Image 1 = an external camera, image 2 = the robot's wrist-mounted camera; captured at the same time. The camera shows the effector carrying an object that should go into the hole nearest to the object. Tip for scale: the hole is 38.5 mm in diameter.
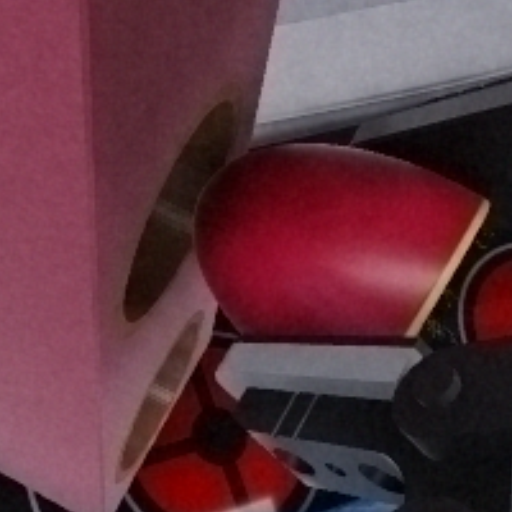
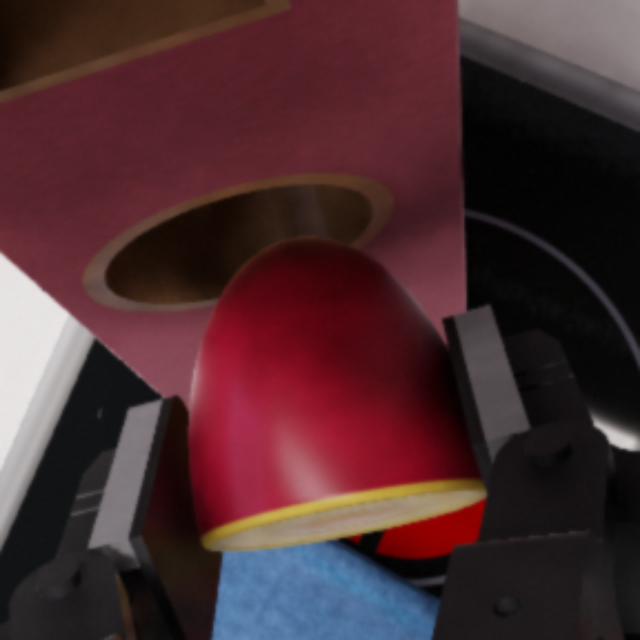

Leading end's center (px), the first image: x=203, y=191
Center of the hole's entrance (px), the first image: x=181, y=214
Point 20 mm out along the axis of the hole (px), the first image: x=296, y=266
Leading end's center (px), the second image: x=293, y=242
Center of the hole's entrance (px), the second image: x=240, y=248
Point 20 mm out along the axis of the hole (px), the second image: x=278, y=382
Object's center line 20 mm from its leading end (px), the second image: x=319, y=378
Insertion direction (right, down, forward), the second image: [-0.27, -0.91, 0.31]
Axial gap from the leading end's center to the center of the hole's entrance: 0.1 cm
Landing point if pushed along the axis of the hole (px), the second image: x=292, y=238
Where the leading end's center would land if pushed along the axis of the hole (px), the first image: x=200, y=190
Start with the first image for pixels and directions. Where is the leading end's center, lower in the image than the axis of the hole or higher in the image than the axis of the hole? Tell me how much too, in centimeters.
0.5 cm higher
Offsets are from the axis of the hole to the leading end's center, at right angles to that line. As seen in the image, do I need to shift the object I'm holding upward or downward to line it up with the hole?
downward
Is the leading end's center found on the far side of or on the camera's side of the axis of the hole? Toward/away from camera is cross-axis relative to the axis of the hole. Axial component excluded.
Far side
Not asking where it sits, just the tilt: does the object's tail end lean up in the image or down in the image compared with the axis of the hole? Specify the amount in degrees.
5° down
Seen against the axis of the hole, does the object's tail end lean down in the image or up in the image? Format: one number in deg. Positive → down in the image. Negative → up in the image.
5
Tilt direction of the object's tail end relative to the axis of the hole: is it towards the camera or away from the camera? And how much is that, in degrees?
2° towards
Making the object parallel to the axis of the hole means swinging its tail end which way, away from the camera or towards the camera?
Away
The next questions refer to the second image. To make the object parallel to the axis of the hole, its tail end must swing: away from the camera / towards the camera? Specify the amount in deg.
1° towards
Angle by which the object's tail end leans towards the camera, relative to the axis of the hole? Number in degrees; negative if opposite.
-1
